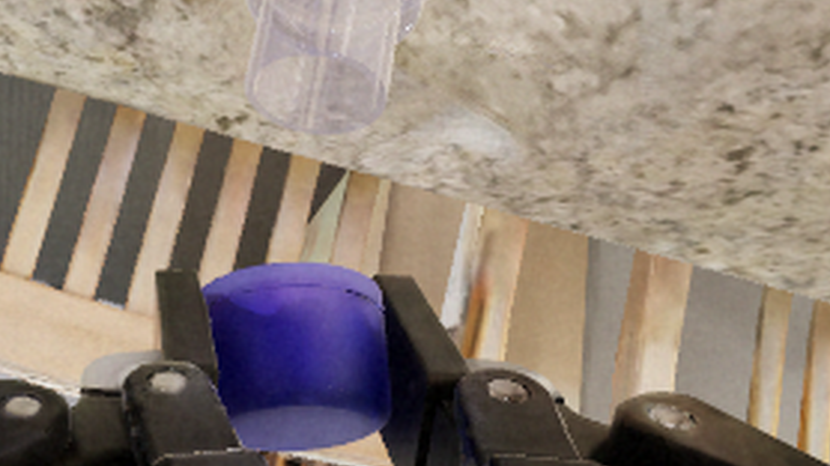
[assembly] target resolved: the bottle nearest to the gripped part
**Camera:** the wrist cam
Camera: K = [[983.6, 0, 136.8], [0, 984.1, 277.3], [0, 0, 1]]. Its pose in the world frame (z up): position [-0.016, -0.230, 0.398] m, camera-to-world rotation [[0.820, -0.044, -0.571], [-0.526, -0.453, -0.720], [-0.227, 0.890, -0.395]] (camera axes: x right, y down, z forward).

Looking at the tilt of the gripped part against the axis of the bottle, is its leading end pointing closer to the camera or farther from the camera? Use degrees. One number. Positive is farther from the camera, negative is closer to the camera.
1
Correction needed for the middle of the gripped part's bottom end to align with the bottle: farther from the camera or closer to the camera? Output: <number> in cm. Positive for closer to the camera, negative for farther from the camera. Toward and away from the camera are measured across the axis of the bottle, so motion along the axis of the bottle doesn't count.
0.52
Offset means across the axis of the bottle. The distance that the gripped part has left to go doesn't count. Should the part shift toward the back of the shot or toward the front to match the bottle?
Toward the front
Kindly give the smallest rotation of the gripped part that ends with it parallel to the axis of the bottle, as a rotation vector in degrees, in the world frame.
[-6, -12, 0]
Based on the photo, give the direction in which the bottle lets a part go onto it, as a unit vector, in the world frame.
[0.00, 0.00, -1.00]
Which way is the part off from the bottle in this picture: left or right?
right
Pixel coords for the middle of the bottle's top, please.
(314, 94)
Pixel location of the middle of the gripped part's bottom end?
(285, 302)
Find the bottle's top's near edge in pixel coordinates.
(322, 49)
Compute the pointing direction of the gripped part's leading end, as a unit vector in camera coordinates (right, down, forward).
[0.00, -0.90, 0.43]
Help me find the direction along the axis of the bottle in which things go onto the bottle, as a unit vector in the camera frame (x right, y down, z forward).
[0.23, -0.89, 0.39]
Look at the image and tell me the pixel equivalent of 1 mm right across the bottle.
5.7
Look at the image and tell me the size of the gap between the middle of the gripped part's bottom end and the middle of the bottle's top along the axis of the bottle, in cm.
3.83
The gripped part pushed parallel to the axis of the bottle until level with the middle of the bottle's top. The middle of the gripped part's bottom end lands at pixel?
(320, 112)
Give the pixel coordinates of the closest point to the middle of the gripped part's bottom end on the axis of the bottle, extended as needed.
(277, 287)
